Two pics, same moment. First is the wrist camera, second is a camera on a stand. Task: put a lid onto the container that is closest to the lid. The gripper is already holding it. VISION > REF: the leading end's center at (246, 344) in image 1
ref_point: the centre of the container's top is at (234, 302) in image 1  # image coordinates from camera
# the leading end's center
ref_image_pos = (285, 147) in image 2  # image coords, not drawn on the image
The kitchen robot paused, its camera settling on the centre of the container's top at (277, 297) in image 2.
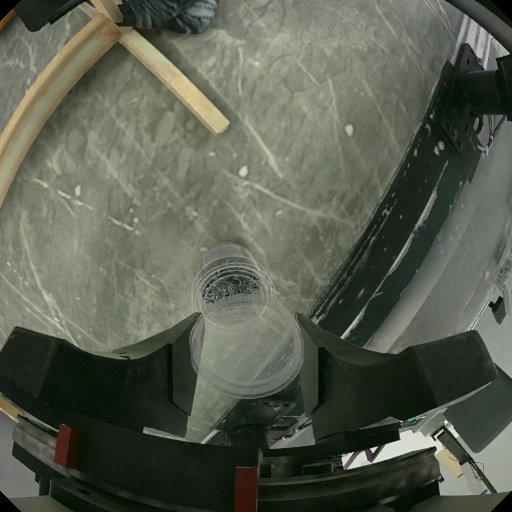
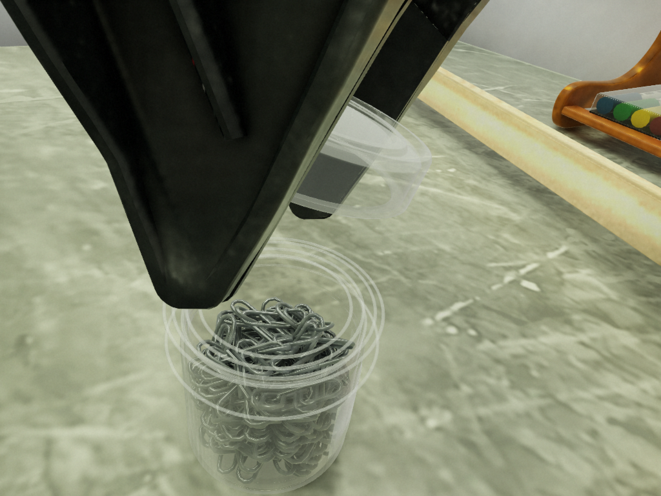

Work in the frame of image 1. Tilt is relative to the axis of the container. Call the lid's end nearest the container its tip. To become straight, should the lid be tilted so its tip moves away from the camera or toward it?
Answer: It should be tilted so its tip moves toward the camera.
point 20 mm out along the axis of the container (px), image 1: (238, 319)
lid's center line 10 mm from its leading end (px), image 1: (245, 354)
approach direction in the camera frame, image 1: [-0.21, -0.36, 0.91]
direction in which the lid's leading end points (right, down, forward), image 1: [0.02, -0.15, 0.99]
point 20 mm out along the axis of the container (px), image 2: (281, 237)
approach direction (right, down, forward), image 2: [-0.11, 0.81, 0.57]
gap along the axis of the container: 44.0 mm
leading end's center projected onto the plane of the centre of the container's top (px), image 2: (276, 299)
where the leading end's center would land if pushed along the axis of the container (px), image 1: (235, 302)
